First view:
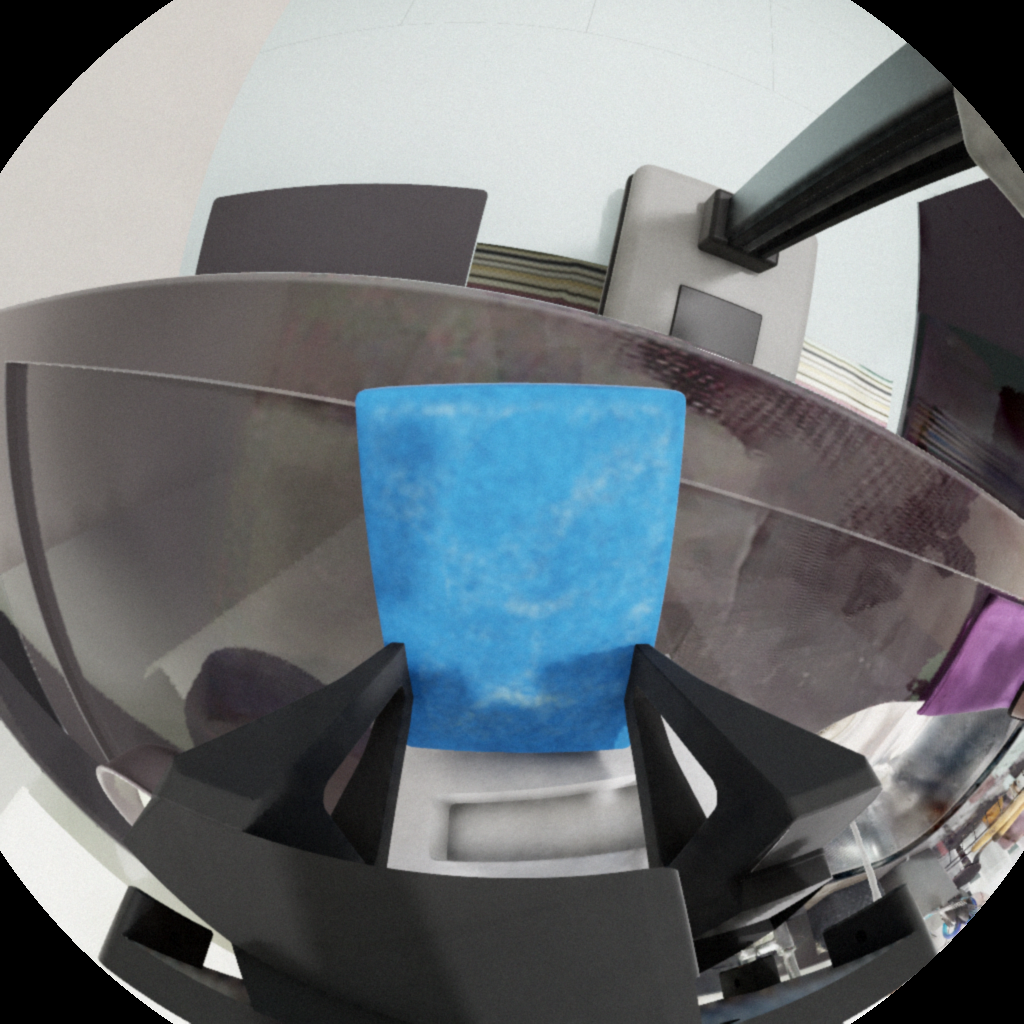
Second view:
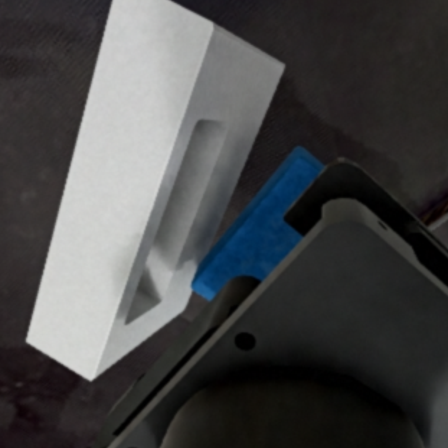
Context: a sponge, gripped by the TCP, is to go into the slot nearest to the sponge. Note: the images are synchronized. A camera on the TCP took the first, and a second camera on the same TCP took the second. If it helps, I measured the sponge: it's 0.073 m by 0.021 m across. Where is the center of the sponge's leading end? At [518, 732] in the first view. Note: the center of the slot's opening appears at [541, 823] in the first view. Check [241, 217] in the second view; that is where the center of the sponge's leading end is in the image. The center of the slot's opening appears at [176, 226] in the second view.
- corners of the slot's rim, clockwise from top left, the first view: [433, 793], [656, 769], [668, 842], [428, 860]
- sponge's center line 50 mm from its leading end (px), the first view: [519, 607]
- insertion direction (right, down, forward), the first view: [0.27, 0.76, 0.59]
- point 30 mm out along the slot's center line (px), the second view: [250, 267]
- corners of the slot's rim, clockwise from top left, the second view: [197, 118], [231, 121], [162, 301], [122, 328]
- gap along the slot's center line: 11.8 mm
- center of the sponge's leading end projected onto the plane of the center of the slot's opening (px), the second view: [217, 203]
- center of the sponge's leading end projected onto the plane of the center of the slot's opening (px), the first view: [526, 743]

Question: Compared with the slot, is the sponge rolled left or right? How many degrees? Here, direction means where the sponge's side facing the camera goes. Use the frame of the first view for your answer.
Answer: right, 1°

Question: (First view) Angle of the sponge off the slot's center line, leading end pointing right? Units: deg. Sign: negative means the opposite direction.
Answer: -15

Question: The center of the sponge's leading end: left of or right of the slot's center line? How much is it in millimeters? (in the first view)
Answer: left, 4.3 mm

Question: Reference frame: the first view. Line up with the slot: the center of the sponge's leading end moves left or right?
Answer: right

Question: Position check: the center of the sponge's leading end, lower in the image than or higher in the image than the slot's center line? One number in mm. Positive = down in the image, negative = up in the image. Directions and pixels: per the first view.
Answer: -30.4

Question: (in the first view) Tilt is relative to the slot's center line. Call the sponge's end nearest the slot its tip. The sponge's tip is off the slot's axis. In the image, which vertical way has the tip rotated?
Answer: Down

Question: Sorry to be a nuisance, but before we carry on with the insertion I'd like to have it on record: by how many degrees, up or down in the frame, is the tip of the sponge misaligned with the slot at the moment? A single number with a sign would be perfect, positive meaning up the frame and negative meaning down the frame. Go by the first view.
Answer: -19°
